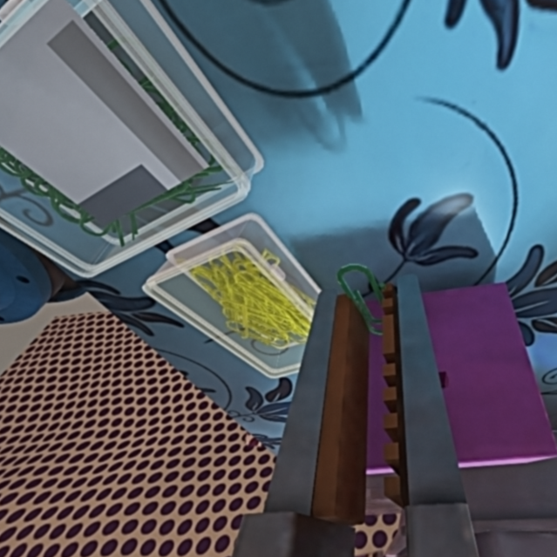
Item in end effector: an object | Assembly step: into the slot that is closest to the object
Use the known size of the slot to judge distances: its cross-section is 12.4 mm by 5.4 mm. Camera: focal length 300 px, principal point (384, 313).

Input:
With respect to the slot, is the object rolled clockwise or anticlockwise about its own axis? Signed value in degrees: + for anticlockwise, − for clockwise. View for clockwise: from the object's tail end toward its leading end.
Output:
-1

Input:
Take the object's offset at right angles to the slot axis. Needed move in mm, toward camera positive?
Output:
5.1 mm

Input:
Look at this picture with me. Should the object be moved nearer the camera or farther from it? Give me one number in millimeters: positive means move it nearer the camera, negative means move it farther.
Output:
+5.1 mm

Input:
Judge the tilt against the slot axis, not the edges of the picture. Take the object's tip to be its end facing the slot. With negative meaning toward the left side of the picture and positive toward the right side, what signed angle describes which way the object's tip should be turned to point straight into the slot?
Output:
-3°

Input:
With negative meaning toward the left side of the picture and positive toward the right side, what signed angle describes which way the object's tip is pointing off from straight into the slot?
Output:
+3°

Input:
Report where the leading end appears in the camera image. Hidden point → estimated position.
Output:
(387, 333)

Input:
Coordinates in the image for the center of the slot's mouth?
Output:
(430, 380)

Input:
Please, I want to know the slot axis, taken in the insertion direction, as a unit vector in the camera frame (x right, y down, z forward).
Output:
[0.16, 0.48, 0.86]

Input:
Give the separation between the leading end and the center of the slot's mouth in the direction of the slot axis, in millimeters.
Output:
32.2 mm

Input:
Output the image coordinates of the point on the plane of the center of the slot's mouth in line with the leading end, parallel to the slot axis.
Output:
(401, 372)

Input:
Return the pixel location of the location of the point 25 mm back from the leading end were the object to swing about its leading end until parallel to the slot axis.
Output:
(367, 276)
